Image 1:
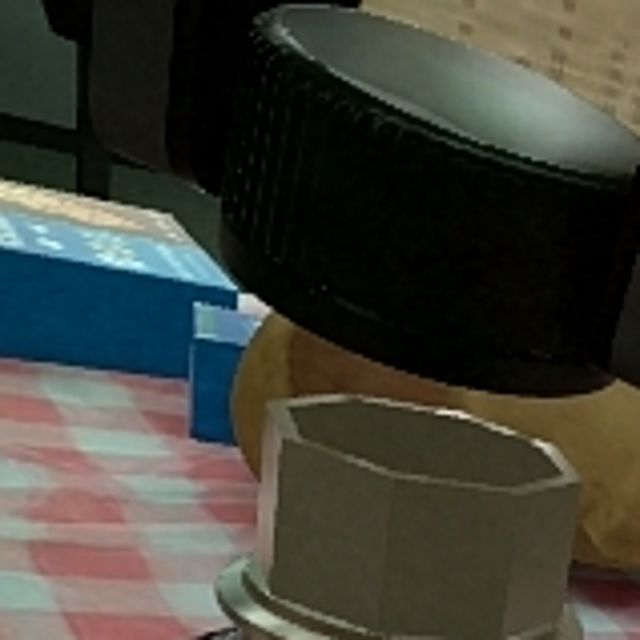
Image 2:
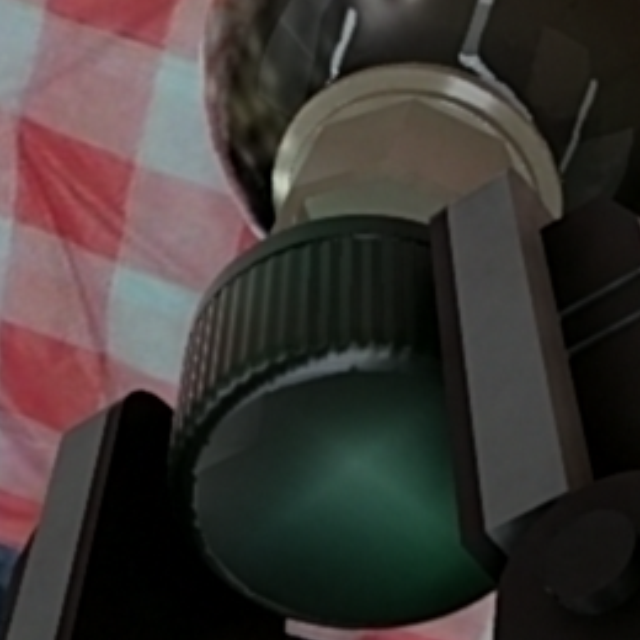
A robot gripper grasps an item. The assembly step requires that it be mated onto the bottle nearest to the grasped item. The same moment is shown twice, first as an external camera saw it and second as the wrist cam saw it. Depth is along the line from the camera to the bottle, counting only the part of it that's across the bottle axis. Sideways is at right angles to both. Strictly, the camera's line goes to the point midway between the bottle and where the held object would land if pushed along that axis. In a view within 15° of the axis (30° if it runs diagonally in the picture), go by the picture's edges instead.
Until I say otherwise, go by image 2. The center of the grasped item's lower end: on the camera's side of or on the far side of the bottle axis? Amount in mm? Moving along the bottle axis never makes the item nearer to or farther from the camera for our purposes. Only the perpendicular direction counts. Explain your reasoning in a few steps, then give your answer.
Image 2: leading end at (363, 364), bottle at (385, 282)
Image 1: leading end at (435, 305), bottle at (430, 441)
Let g be the gap along the axis, d the offset away from image 2's camera, and s the offset to the right in image 2
s ≈ 0.6 mm
In image 2 it looks 7.0 mm out along the axis: 0.54 g + 0.84 d = 7.0
In image 1 it looks 11.0 mm out along the axis: 0.96 g - 0.08 d - 0.25 s = 11.0
Solving: g = 11.7 mm, d = 0.8 mm
So: Far side, 0.8 mm
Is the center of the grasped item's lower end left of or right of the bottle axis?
Right
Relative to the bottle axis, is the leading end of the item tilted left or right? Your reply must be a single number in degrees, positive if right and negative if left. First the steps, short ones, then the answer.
Leading end at (363, 364)
10 mm back along its center line: (363, 440)
If it were straight, that would be at (337, 434)
The difference has a component of 26.3 px right
At about 12.8 px/mm, that's 26.3 / 12.8 = 2.1 mm
Its rear end leans asin(2.1 / 10) = 12° that way, so its leading end points left
So: -12
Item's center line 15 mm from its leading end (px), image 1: (472, 124)
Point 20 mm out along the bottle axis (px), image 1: (457, 200)
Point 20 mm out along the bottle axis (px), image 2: (337, 410)
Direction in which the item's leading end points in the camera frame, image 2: [0.01, -0.58, 0.82]
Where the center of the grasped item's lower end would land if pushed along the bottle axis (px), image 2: (389, 293)
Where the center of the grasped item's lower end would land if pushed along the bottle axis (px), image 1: (419, 442)
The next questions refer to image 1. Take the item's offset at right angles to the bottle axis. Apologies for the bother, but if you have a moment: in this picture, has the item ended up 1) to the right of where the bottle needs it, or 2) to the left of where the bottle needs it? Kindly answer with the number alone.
2
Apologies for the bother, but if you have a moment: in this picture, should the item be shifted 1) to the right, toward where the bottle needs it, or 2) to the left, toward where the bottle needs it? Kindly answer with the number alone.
1
